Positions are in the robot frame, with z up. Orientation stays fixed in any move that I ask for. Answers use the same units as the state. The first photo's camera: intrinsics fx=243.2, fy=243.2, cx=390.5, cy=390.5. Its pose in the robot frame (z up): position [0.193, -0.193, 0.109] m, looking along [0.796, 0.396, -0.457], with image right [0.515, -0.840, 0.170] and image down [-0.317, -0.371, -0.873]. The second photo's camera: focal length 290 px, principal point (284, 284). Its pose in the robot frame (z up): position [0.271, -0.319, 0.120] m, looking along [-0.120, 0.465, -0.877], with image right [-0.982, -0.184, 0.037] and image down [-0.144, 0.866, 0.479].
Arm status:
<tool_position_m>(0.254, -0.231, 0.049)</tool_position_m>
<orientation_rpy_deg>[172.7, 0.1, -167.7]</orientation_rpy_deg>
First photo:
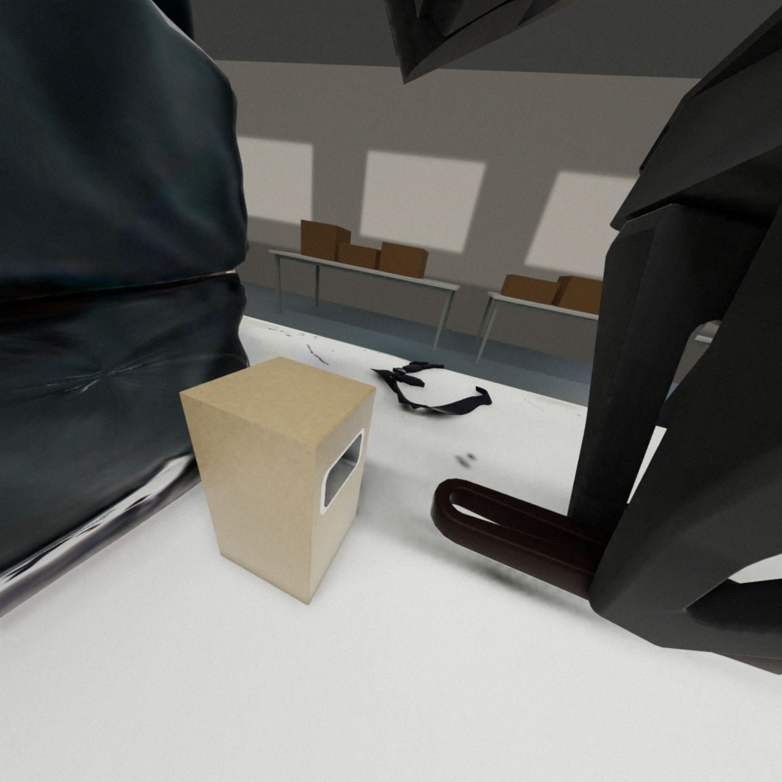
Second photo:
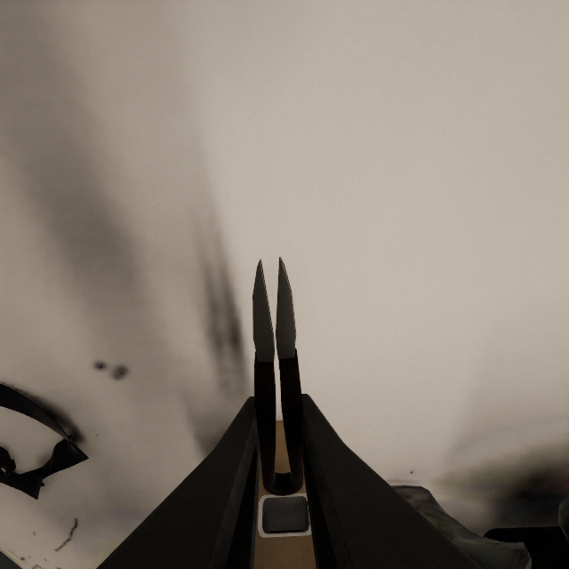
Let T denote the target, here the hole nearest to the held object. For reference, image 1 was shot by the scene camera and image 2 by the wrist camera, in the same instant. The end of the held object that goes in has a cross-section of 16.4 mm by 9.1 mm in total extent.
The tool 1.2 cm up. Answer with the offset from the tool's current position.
(0.000, 0.000, 0.012)
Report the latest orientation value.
[172.7, 0.1, -167.7]
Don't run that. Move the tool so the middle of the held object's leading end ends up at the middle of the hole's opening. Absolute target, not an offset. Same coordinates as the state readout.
(0.248, -0.204, 0.047)
